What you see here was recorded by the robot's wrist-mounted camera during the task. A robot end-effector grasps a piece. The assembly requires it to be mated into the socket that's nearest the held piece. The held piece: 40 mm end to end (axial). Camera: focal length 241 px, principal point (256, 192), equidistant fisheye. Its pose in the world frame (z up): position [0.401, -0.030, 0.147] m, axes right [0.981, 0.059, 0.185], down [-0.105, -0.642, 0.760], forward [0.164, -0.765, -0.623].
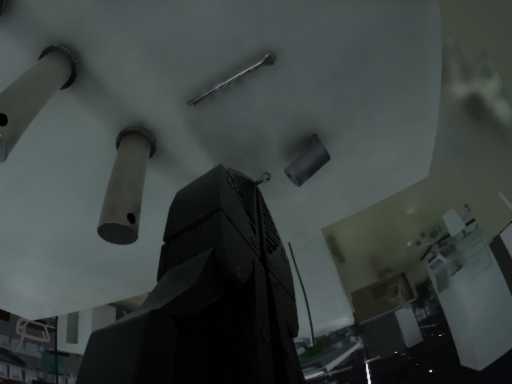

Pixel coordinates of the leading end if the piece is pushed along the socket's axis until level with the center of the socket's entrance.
(280, 165)
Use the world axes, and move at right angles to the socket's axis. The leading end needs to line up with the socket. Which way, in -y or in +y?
-y
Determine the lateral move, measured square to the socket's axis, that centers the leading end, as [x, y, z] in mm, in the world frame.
[6.2, -4.9, 7.9]
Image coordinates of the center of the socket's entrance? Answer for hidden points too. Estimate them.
(291, 178)
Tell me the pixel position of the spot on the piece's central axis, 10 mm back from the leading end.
(257, 182)
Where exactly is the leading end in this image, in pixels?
(270, 173)
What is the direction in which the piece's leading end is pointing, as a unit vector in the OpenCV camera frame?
[0.82, -0.57, 0.04]
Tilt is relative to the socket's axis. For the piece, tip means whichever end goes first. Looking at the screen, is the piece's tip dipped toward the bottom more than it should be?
Yes
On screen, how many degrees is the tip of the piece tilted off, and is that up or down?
5.8°, down
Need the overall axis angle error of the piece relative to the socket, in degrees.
5.9
